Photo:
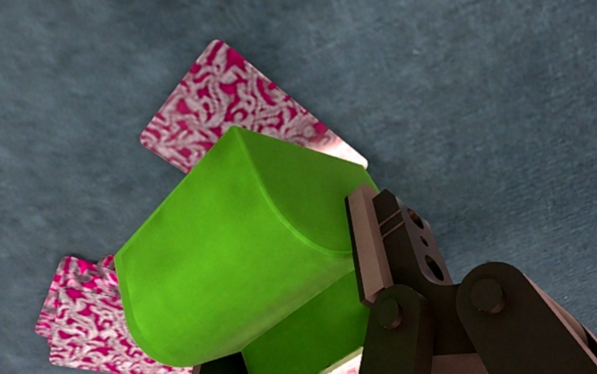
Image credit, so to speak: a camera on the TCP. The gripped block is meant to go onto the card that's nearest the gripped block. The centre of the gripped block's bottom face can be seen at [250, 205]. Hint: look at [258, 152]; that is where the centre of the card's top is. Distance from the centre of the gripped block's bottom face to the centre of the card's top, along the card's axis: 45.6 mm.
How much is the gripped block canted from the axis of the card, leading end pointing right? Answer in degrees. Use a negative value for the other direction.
-26
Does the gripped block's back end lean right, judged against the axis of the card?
yes
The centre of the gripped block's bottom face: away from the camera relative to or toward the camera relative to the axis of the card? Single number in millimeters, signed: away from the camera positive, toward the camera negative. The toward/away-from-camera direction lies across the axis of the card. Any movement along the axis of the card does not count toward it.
-0.3
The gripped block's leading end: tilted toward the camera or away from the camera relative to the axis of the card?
toward
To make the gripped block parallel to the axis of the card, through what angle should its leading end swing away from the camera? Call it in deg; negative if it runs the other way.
28
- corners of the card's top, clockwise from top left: [215, 34], [371, 163], [292, 243], [135, 140]
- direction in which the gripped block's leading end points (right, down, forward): [-0.43, -0.76, 0.49]
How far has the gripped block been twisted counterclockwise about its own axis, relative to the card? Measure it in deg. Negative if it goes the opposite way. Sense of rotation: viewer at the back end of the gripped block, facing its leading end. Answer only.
2
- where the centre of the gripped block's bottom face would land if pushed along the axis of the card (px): [256, 152]
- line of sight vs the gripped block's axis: 63°
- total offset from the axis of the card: 1.0 mm
